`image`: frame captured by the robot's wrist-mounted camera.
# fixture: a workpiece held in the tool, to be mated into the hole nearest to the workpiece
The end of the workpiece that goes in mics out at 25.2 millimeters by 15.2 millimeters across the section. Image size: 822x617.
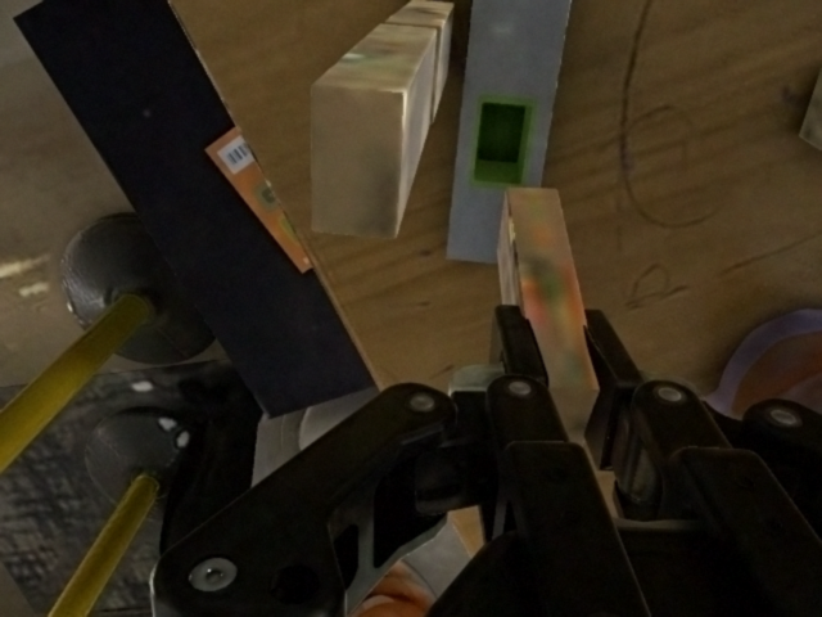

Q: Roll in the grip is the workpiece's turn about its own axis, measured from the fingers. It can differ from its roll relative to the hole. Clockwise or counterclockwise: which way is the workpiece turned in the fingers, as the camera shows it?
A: counterclockwise
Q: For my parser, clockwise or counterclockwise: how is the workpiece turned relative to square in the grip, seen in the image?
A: counterclockwise
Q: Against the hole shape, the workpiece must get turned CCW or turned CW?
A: CW
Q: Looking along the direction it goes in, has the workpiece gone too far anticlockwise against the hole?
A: Yes
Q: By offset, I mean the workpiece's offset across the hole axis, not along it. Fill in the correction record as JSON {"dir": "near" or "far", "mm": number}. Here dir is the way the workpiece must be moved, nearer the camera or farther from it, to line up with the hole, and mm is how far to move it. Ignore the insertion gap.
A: {"dir": "near", "mm": 16}
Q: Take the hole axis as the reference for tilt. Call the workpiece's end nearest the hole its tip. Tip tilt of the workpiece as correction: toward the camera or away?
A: As correction, the tip should be tilted 16° away from the camera.
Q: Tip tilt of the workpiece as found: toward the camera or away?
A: As found, the tip is tilted 16° toward the camera.
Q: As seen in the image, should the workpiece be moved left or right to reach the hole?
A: Left
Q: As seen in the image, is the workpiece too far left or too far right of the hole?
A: Too far right
